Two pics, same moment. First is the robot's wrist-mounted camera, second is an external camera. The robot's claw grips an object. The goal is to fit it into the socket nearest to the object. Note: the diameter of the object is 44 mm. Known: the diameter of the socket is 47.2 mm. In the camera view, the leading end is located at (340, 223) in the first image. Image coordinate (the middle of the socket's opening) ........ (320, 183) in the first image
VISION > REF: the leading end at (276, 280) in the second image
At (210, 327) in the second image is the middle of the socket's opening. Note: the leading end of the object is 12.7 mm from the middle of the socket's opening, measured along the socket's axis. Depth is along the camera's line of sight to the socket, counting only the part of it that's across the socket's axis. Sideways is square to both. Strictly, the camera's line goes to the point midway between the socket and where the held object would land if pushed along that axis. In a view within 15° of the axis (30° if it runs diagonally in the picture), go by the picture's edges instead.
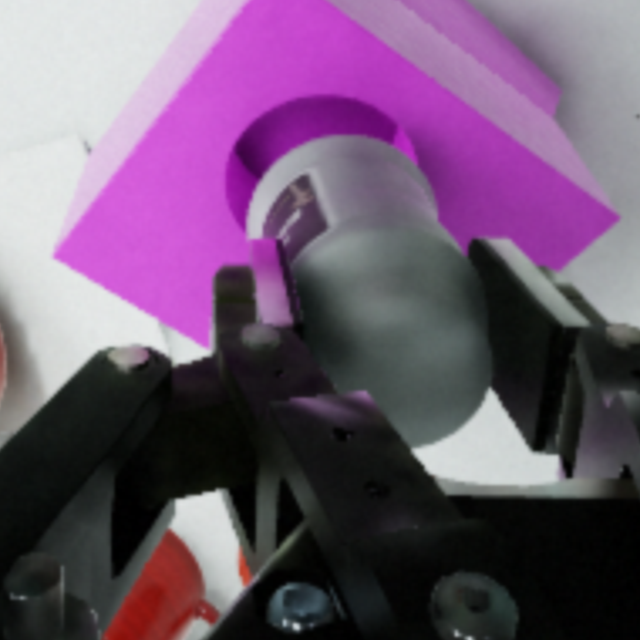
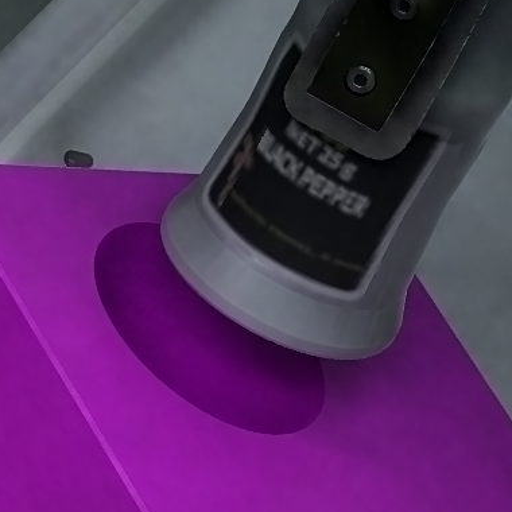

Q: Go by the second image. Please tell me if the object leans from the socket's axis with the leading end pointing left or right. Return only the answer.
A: right
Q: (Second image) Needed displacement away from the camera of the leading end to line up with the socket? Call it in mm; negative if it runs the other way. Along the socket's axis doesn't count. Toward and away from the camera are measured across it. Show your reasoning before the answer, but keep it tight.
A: The second image: leading end at (276, 280), socket at (210, 327)
The first image: leading end at (340, 223), socket at (320, 183)
Let g be the gap along the axis, d the offset away from the second image's camera, and s the offset to the right in the second image
s ≈ 3.2 mm
In the second image it looks 13.1 mm out along the axis: 0.86 g + 0.51 d = 13.1
In the first image it looks 3.5 mm across the axis (right is positive): 0.97 d - 0.25 s = 3.5
Solving: g = 12.6 mm, d = 4.4 mm
Answer: -4.4
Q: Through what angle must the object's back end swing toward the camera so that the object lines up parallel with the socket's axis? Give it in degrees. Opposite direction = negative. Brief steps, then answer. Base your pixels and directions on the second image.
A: If it were straight, the object would be seen about 60° from end-on
It's seen about 63° from end-on
Its back end leans 63 - 60 = 3° away from the camera, so its leading end points toward the camera
Answer: +3
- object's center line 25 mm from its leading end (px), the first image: (358, 266)
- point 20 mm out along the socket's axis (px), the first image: (325, 226)
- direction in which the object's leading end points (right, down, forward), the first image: [0.02, -0.34, 0.94]
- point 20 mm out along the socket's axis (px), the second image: (278, 248)
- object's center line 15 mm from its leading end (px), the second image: (315, 209)
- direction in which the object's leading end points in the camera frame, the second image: [-0.40, 0.77, 0.49]
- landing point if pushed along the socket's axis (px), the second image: (233, 329)
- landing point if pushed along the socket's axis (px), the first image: (336, 196)
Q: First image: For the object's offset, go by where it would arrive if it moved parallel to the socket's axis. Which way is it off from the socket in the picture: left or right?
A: Right
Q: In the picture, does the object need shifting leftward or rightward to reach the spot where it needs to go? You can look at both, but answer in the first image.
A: It needs shifting leftward.
